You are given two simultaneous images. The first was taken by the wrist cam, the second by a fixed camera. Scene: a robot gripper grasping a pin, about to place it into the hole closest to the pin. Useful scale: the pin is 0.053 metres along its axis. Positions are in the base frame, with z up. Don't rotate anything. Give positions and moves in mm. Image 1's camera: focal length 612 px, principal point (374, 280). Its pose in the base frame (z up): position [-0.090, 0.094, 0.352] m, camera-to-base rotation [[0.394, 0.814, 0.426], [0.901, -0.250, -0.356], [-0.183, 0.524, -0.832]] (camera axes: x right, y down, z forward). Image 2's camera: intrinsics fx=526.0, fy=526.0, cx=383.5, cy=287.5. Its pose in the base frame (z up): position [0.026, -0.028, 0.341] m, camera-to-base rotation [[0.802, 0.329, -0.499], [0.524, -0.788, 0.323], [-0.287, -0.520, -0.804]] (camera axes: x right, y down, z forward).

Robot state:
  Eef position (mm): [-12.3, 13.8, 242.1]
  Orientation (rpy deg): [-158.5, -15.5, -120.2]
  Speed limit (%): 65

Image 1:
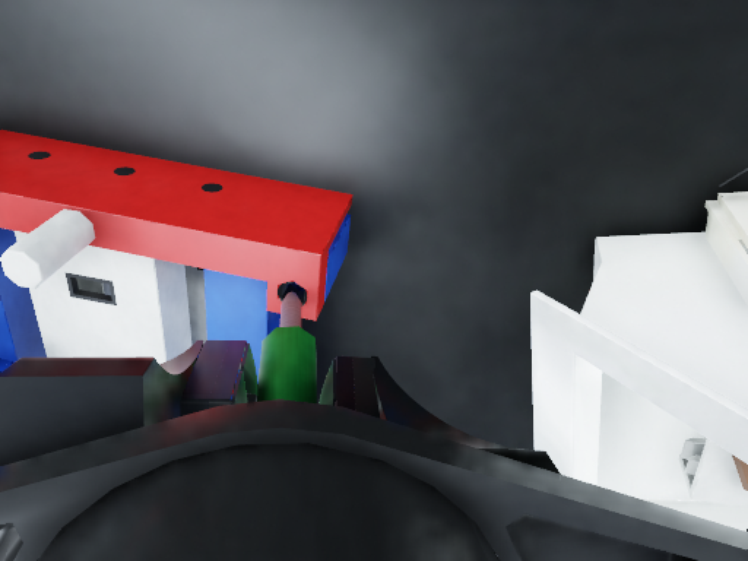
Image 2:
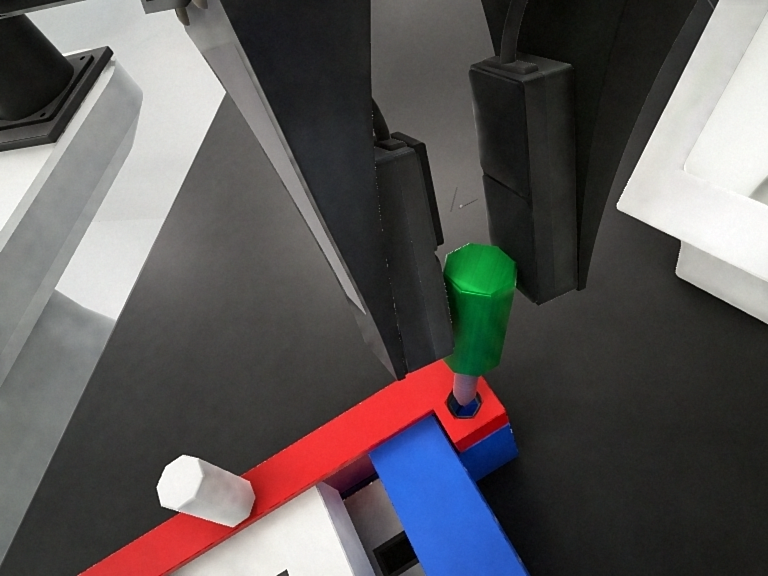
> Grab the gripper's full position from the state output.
[-12.3, 13.8, 242.1]

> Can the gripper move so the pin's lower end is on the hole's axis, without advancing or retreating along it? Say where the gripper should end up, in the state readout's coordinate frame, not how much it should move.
[-12.2, 13.7, 242.1]

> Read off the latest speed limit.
65%
